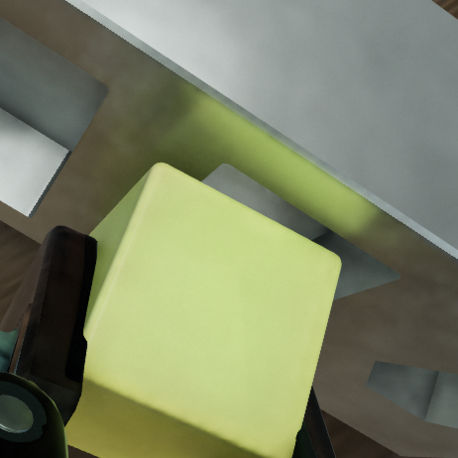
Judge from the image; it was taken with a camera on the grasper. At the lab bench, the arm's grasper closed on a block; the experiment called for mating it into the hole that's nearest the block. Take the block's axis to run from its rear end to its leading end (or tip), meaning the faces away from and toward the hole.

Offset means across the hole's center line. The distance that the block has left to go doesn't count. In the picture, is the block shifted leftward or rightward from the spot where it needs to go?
It's shifted leftward.

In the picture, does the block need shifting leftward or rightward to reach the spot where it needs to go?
It needs shifting rightward.

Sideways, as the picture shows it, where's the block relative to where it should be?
Too far left

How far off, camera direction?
3.5 mm too close to the camera.

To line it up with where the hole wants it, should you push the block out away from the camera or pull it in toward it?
Push out

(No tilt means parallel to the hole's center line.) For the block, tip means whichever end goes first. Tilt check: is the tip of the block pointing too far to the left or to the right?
left

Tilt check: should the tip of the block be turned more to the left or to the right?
right

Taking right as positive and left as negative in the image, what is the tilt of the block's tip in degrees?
-6°
